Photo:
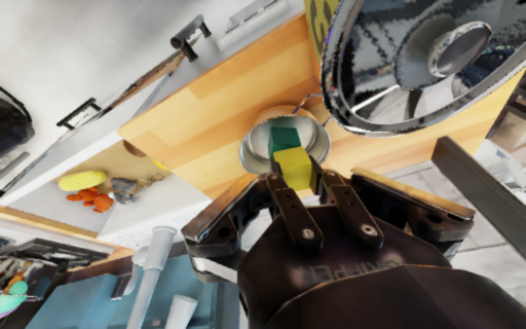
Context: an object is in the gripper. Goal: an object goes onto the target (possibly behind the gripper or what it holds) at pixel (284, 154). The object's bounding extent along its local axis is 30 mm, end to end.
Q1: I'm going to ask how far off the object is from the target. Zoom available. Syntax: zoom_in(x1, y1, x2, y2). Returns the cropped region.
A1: zoom_in(220, 120, 330, 230)
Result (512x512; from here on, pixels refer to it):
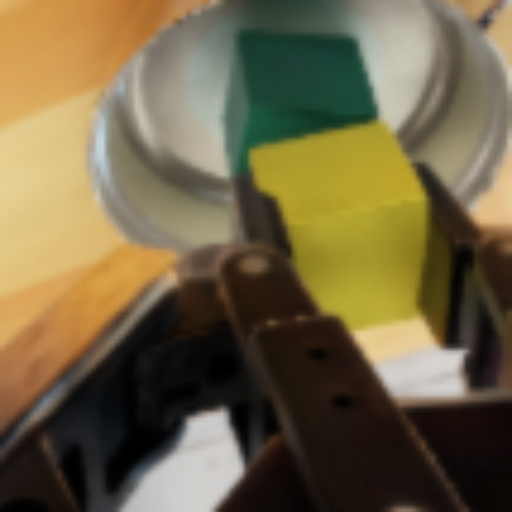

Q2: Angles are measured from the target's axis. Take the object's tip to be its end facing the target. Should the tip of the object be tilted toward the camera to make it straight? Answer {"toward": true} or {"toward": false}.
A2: {"toward": true}

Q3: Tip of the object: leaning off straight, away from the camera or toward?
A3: Away

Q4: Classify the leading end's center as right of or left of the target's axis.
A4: right

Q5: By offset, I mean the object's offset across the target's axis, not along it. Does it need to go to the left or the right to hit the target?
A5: left

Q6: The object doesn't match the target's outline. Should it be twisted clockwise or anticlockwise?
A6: clockwise

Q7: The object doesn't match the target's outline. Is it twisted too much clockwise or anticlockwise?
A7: anticlockwise

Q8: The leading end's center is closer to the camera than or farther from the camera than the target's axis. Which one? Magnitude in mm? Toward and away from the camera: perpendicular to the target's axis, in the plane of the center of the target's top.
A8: closer, 3 mm

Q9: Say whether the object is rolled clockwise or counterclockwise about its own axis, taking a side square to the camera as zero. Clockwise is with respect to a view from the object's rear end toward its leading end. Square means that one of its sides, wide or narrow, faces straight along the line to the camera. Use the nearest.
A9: clockwise

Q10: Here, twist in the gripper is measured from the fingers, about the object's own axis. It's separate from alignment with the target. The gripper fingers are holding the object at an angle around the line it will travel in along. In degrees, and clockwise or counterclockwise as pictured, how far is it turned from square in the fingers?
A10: 10 degrees, counterclockwise

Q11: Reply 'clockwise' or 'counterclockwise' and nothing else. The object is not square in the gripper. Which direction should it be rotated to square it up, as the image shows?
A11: clockwise

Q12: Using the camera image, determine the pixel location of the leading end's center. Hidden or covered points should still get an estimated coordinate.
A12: (325, 190)

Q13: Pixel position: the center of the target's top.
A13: (302, 159)

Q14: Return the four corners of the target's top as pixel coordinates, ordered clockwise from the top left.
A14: (248, 108), (382, 114), (350, 205), (230, 201)

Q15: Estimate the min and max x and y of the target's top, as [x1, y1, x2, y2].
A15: [230, 108, 382, 205]

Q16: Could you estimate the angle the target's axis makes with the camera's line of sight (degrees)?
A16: 46 degrees

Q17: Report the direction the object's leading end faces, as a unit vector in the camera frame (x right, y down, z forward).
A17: [-0.07, -0.56, 0.83]

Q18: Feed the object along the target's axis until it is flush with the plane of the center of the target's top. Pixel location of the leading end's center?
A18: (315, 147)

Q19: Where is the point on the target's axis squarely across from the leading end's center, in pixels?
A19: (311, 203)

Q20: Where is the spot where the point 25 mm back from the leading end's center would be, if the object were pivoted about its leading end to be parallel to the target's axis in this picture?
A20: (345, 282)
